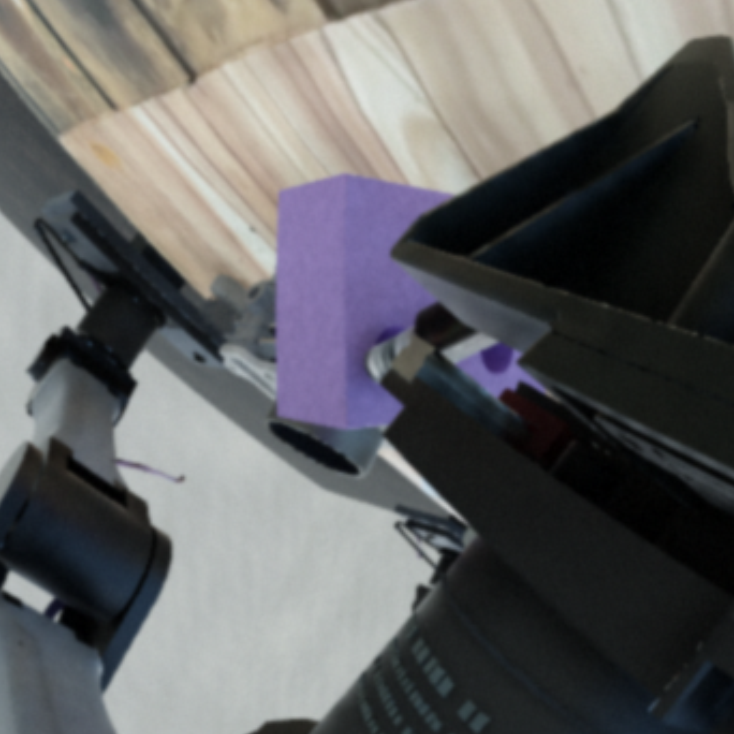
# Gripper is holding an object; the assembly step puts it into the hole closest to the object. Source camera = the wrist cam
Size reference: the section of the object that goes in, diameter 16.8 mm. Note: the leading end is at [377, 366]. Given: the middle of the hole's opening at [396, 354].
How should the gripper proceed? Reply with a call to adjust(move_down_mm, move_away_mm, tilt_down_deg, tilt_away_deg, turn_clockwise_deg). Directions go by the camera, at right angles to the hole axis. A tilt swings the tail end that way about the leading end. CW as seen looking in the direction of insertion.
adjust(-3.9, 9.7, 22, -5, 0)
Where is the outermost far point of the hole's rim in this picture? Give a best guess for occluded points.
[418, 355]
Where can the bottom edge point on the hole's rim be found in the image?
[395, 383]
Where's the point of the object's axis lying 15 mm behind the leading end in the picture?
[414, 348]
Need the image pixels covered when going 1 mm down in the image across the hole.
3.3
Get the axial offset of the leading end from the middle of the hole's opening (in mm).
3
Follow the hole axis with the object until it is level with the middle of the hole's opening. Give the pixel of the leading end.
[371, 366]
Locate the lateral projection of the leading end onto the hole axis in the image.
[402, 354]
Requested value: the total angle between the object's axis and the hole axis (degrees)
23
